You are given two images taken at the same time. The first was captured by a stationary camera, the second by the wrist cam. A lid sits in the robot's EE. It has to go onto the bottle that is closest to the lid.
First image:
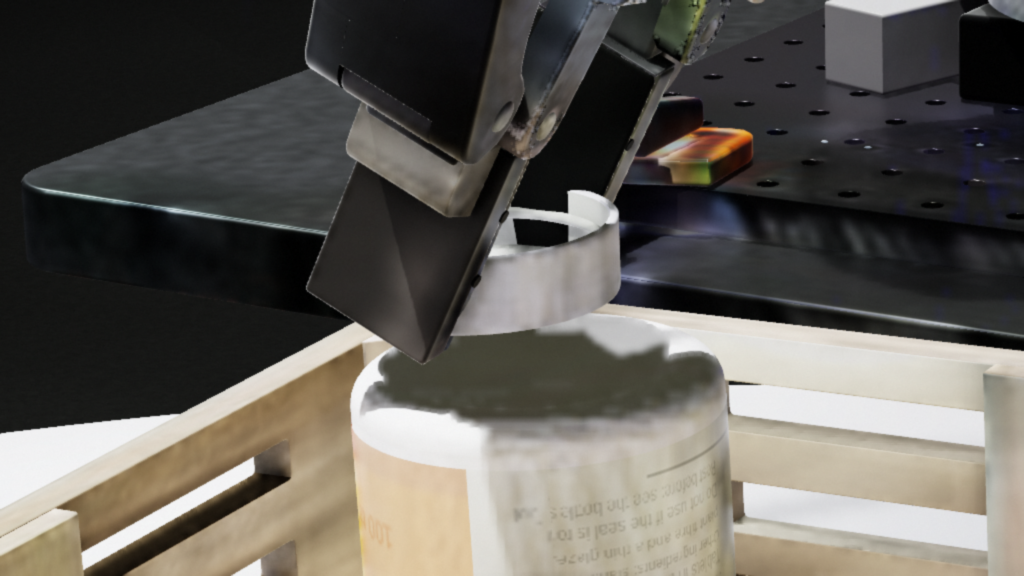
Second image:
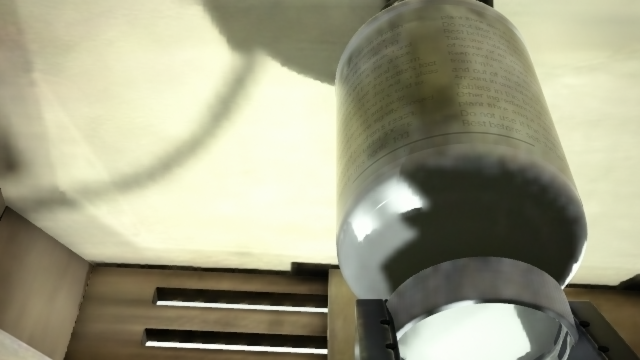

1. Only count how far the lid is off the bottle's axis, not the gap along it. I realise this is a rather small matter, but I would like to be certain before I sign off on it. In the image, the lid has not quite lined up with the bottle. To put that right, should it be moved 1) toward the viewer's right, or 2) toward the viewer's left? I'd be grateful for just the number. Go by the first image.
1

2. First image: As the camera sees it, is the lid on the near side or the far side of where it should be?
the far side
